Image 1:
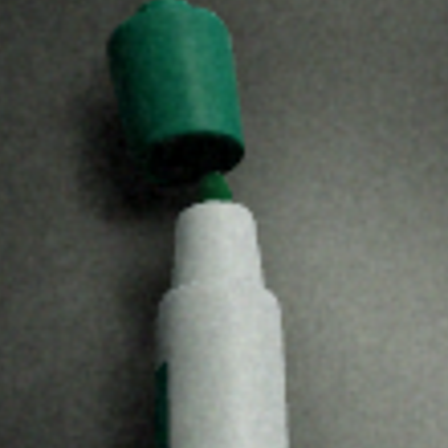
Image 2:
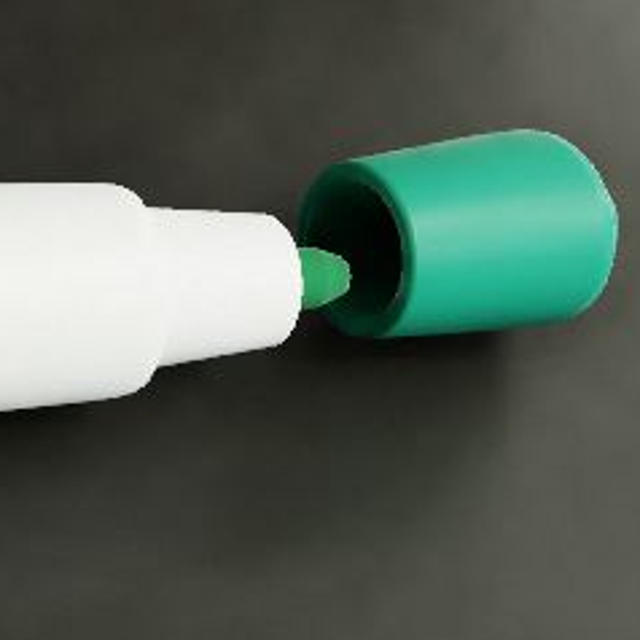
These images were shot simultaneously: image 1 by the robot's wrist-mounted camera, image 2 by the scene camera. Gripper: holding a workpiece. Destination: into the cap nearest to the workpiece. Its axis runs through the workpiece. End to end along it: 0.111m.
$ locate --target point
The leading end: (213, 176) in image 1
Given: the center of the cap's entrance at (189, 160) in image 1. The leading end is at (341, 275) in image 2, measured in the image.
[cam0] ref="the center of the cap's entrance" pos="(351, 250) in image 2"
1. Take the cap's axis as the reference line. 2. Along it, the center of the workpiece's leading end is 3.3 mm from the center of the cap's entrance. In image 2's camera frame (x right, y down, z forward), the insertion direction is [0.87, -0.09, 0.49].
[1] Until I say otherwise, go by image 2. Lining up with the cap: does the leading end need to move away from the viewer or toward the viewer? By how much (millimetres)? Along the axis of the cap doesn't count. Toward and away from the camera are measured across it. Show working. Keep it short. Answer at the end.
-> Image 2: leading end at (341, 275), cap at (351, 250)
Image 1: leading end at (213, 176), cap at (189, 160)
Let g be the gap along the axis, d the offset away from image 2's camera, and s the offset downward in image 2
s ≈ 2.0 mm
In image 2 it looks 1.1 mm out along the axis: 0.8 g + 0.6 d = 1.1
In image 1 it looks 3.2 mm across the axis (right is positive): -0.8 d + 0.6 s = 3.2
Solving: g = 3.2 mm, d = -2.5 mm
So: 2.5 mm away
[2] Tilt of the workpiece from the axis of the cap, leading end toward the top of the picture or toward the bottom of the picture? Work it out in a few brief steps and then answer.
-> Leading end at (341, 275)
20 mm back along its center line: (131, 288)
If it were straight, that would be at (142, 302)
The difference has a component of 15.0 px toward the top of the picture
At about 12.37 px/mm, that's 15.0 / 12.37 = 1.2 mm
Its back end leans asin(1.2 / 20) = 3° that way, so its leading end points toward the bottom of the picture
So: Down
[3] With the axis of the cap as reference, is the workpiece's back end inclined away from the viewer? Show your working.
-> Leading end at (341, 275)
20 mm back along its center line: (131, 288)
If it were straight, that would be at (142, 302)
The difference has a component of 9.2 px away from the viewer
At about 6.15 px/mm, that's 9.2 / 6.15 = 1.5 mm
Its back end leans asin(1.5 / 20) = 4° that way, so its leading end points toward the viewer
So: Yes
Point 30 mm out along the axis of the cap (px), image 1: (214, 343)
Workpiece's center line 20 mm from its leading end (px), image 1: (218, 298)
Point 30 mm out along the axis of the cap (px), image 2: (51, 288)
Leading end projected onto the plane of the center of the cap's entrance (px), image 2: (372, 271)
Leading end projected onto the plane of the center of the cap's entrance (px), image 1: (211, 158)
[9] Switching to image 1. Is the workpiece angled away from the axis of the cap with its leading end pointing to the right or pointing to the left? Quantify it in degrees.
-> 6° right
